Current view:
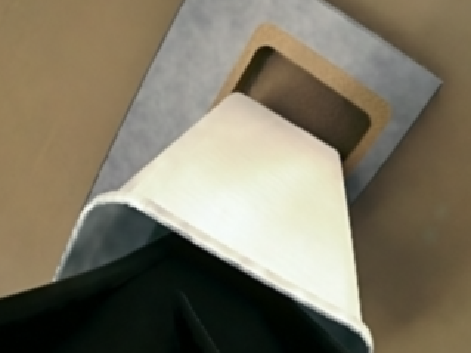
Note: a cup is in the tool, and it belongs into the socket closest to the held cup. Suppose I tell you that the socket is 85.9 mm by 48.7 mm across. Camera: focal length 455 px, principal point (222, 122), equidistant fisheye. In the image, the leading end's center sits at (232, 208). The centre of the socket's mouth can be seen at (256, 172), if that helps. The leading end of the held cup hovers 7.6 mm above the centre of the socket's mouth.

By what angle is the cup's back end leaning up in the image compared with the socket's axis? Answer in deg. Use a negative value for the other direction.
-5

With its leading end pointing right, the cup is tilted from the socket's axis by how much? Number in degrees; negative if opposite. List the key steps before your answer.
Leading end at (232, 208)
30 mm back along its center line: (213, 251)
If it were straight, that would be at (197, 241)
The difference has a component of 16.1 px right
At about 2.88 px/mm, that's 16.1 / 2.88 = 5.6 mm
Its back end leans asin(5.6 / 30) = 11° that way, so its leading end points left
So: -11

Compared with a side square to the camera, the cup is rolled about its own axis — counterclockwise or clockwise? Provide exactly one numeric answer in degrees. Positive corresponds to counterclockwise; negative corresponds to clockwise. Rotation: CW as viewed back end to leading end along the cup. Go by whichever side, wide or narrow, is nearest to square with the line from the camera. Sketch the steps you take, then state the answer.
Across its leading end, its midline runs from (182, 178) to (282, 237)
Square to the camera, that would run from (179, 184) to (286, 231)
So it's rolled about 8° clockwise
So: -8

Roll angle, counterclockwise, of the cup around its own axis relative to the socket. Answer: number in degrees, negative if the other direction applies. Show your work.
Across its leading end, its midline runs from (182, 178) to (282, 237)
Matched to the socket, that would run from (183, 177) to (281, 238)
So it's rolled about 1° counterclockwise
So: 1

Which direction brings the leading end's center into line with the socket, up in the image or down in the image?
Up

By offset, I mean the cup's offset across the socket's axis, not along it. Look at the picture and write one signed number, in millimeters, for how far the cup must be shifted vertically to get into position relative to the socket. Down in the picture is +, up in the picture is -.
-12.7 mm

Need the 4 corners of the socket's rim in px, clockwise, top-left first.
(262, 40), (375, 119), (249, 283), (160, 212)

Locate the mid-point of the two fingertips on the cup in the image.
(171, 297)

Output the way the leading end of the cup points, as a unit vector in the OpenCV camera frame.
[0.22, -0.29, 0.93]

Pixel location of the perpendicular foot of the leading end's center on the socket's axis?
(249, 178)

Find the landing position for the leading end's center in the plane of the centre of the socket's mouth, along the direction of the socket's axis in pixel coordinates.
(240, 201)
